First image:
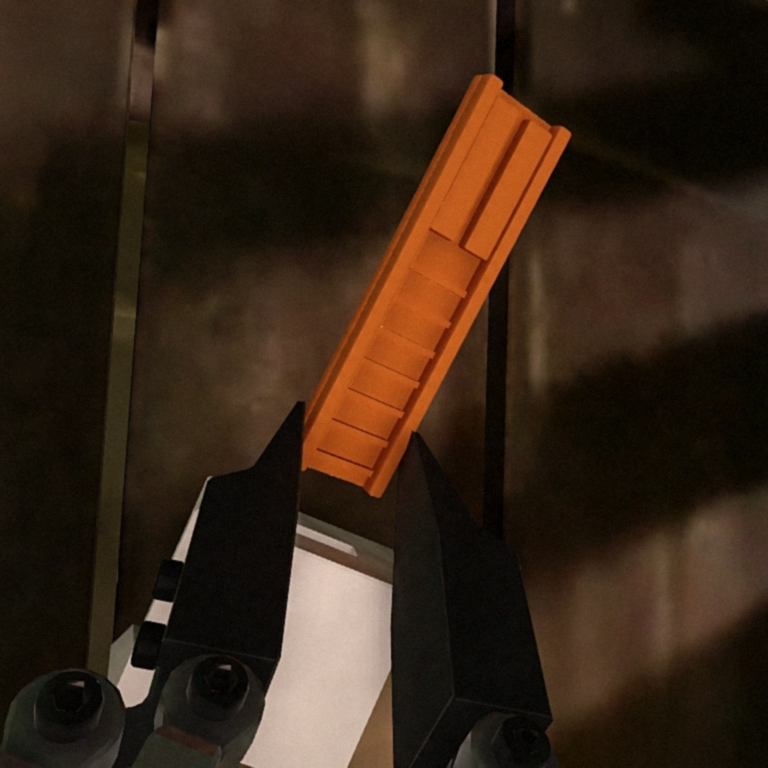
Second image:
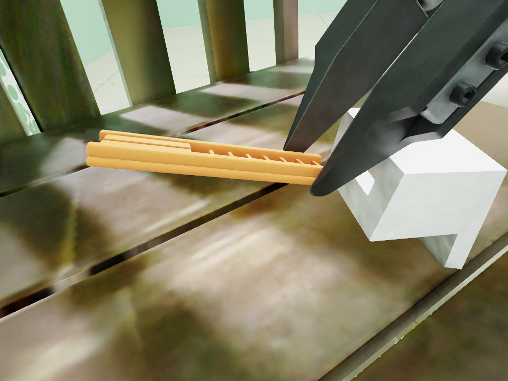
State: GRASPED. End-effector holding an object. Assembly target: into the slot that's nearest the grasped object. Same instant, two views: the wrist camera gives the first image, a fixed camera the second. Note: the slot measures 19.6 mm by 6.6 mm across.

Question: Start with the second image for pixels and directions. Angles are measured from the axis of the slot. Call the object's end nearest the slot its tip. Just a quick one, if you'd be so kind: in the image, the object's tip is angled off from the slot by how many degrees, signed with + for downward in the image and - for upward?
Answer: +7°
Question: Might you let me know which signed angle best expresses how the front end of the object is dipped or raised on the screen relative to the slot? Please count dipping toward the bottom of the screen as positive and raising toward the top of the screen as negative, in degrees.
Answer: +7°
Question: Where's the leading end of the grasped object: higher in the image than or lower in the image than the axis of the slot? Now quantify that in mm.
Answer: 0.3 mm higher
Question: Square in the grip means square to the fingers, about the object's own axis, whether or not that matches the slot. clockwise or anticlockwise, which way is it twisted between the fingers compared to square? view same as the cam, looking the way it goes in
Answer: anticlockwise
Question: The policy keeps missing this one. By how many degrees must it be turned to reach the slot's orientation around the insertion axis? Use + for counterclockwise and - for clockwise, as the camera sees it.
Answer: -19°
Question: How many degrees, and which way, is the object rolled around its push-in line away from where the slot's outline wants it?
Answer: 19° counterclockwise.
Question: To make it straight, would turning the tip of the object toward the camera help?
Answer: Yes
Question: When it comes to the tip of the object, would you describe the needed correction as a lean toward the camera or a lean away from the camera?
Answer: Toward
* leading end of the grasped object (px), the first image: (331, 477)
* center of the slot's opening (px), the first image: (305, 531)
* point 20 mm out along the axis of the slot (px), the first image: (351, 428)
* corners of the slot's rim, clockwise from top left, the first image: (254, 506), (353, 546), (357, 557), (253, 515)
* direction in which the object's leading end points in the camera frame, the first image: [-0.46, 0.88, 0.11]
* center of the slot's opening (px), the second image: (357, 170)
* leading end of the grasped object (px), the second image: (329, 170)
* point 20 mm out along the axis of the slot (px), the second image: (303, 171)
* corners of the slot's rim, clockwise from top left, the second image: (348, 146), (375, 180), (367, 196), (343, 161)
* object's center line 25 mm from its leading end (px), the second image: (258, 162)
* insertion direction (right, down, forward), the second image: [0.97, -0.04, 0.24]
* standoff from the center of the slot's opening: 10.7 mm
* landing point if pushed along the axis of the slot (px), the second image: (357, 169)
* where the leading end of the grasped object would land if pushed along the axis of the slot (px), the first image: (307, 532)
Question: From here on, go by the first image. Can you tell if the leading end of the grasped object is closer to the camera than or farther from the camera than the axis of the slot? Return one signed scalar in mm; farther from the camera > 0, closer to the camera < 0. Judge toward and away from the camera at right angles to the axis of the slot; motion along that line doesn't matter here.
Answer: -0.1
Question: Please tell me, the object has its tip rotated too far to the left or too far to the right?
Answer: Too far to the left.
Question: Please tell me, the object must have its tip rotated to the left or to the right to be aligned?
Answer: To the right.
